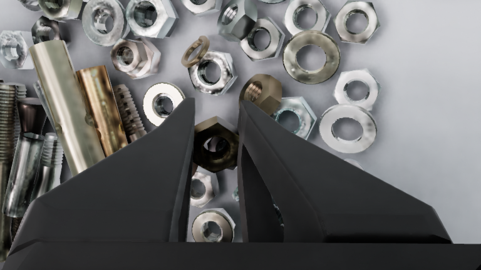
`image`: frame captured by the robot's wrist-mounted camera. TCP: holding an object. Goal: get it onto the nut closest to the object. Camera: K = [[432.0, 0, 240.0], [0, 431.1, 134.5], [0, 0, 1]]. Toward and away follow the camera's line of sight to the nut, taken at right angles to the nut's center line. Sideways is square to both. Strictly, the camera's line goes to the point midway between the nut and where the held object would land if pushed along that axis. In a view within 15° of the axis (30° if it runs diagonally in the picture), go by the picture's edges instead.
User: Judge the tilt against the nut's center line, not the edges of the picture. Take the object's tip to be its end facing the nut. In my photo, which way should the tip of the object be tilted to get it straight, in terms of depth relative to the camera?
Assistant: Toward the camera

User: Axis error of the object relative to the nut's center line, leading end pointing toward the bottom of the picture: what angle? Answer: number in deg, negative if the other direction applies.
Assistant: -23

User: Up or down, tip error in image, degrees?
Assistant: Up 23°
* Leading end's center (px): [214, 139]
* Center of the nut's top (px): [226, 150]
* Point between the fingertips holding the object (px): [216, 116]
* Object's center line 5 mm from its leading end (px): [215, 146]
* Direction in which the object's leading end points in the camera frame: [-0.11, -0.39, 0.91]
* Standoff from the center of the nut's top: 6.0 mm
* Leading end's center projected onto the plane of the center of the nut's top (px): [220, 136]
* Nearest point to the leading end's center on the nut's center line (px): [220, 153]
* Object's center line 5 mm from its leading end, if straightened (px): [208, 142]
